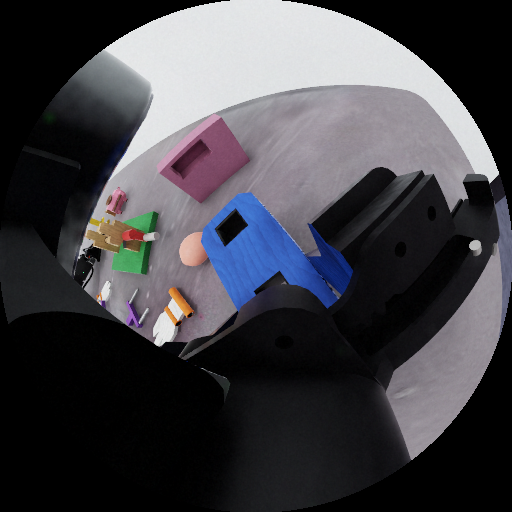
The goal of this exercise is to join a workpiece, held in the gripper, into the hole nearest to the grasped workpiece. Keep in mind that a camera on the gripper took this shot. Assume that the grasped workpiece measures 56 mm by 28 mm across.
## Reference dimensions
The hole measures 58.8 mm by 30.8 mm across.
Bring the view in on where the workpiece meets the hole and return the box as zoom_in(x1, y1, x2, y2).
zoom_in(100, 120, 370, 390)
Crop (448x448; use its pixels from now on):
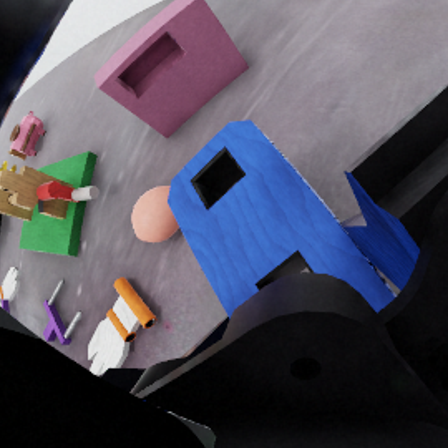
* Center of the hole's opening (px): (151, 65)
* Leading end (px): (215, 161)
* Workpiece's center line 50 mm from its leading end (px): (266, 236)
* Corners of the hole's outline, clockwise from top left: (114, 80), (167, 30), (187, 53), (137, 98)
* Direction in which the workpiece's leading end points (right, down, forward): [-0.52, -0.75, 0.40]
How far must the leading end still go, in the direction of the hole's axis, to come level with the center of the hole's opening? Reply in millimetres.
Can't tell exactly at this size: probably 125 to 153 mm. A closer look would settle it.
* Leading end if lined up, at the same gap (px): (226, 165)
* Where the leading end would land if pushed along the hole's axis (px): (143, 61)
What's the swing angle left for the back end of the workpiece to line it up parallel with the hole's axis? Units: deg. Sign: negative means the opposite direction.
-1
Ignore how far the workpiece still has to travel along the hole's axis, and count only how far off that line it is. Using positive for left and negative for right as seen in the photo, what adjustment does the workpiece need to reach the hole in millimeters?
-5.7 mm
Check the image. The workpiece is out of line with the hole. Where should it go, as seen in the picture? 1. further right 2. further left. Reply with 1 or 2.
1
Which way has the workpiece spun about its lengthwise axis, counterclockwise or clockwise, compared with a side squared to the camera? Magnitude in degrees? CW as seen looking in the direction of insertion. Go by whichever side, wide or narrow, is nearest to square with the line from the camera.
Counterclockwise, 15°
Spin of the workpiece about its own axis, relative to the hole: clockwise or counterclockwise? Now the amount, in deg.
Counterclockwise, 5°
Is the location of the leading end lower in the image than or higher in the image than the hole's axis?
Higher
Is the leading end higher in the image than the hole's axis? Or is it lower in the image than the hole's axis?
Higher
